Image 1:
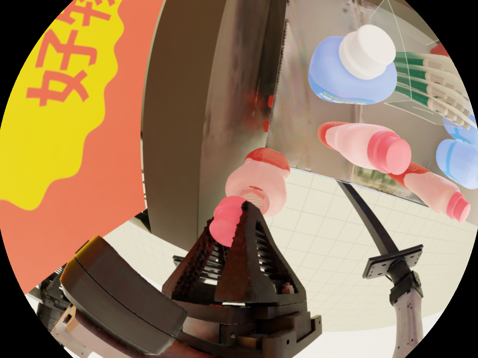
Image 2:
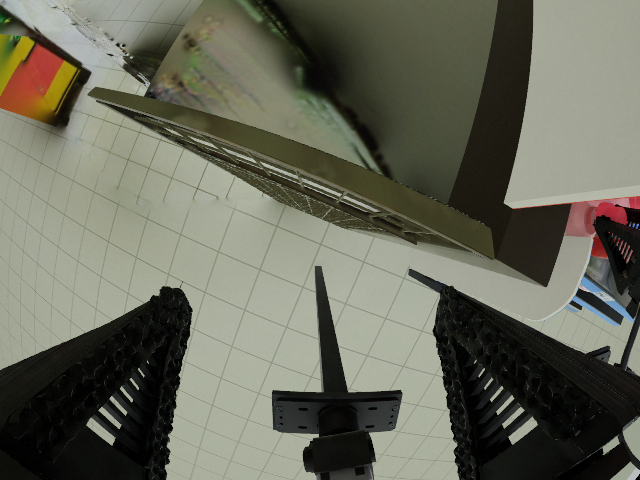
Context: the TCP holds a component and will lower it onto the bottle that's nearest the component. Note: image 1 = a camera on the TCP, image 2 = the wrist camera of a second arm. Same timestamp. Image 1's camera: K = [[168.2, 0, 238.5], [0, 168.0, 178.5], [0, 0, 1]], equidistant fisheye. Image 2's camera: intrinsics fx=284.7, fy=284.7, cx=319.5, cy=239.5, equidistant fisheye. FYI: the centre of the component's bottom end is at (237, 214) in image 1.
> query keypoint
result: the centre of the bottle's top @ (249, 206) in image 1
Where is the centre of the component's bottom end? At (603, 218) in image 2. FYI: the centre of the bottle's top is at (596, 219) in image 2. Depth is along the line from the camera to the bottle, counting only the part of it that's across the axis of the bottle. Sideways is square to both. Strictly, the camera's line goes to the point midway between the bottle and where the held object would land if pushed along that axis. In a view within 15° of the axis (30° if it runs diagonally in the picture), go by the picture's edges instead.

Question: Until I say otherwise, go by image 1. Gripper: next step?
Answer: Tilt the component's tail end 5.3° closer to the camera, pivoting on its leading end. Move the component 6.5 mm right and 3.3 mm closer to the camera. Then push it straight on.
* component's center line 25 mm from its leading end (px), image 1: (226, 233)
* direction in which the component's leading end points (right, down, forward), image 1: [0.32, -0.40, 0.86]
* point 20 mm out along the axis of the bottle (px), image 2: (610, 220)
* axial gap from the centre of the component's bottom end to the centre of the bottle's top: 14.5 mm
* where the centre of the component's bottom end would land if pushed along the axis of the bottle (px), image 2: (593, 218)
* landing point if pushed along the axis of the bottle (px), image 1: (242, 206)
